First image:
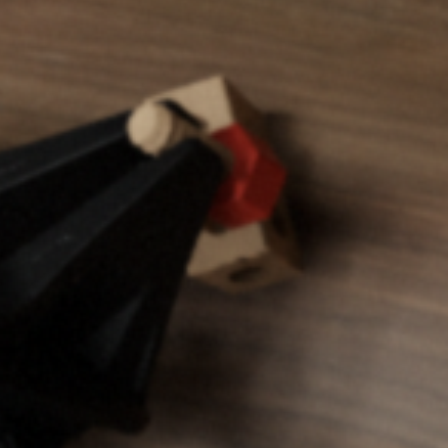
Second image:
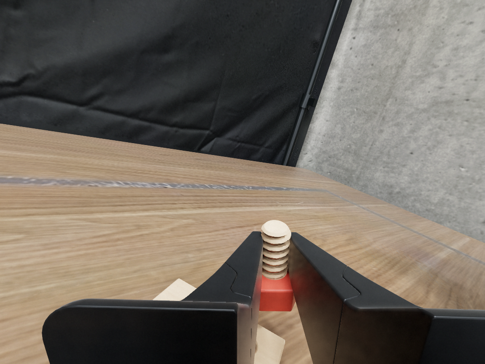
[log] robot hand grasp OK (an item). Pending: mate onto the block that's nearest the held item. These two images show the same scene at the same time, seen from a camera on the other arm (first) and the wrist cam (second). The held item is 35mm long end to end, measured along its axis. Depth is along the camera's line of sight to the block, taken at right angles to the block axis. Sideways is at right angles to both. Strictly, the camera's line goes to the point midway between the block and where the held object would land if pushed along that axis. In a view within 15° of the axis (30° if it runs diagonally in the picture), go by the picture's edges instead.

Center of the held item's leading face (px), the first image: (250, 187)
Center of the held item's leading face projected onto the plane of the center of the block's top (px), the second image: (262, 314)
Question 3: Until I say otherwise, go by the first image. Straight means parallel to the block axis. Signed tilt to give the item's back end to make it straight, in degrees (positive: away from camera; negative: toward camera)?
-17.1°
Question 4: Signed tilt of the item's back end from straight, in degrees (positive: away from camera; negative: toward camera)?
+17.1°
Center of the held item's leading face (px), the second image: (272, 289)
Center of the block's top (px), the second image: (215, 324)
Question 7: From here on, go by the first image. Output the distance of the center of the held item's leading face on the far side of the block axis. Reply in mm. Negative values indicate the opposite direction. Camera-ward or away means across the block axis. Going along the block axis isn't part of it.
-24.7
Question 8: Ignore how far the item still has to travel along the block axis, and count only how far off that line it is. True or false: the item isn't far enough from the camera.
True
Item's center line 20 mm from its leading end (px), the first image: (194, 152)
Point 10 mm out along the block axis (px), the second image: (220, 306)
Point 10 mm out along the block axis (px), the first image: (185, 161)
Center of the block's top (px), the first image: (204, 174)
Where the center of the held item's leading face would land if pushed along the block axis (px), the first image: (275, 205)
